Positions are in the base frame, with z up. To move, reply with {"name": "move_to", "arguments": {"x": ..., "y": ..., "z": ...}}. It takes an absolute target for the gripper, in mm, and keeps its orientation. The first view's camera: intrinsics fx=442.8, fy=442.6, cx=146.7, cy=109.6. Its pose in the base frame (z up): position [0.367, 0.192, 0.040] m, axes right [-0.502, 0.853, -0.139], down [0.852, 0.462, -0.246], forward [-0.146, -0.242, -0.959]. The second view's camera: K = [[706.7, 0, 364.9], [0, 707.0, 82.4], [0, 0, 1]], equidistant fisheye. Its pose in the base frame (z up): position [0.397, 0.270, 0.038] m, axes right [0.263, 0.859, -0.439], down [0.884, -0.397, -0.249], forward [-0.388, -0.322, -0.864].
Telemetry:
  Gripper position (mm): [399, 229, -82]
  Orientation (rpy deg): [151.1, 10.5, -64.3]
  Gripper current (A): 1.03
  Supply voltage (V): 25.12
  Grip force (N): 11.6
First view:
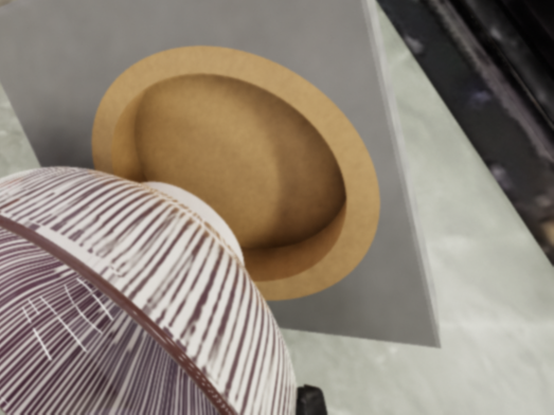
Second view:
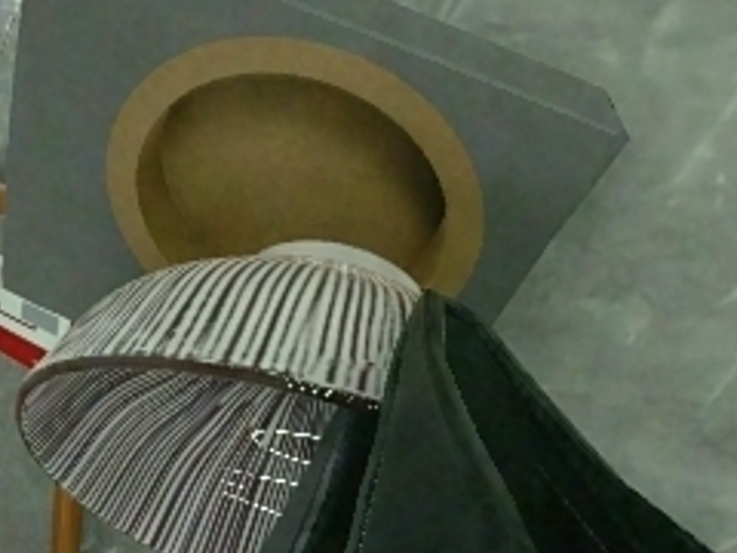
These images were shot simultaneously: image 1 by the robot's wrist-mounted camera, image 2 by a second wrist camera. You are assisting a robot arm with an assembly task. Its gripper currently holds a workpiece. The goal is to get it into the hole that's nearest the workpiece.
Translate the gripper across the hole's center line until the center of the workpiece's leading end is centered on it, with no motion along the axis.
{"name": "move_to", "arguments": {"x": 380, "y": 232, "z": -63}}
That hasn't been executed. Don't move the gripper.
{"name": "move_to", "arguments": {"x": 399, "y": 229, "z": -82}}
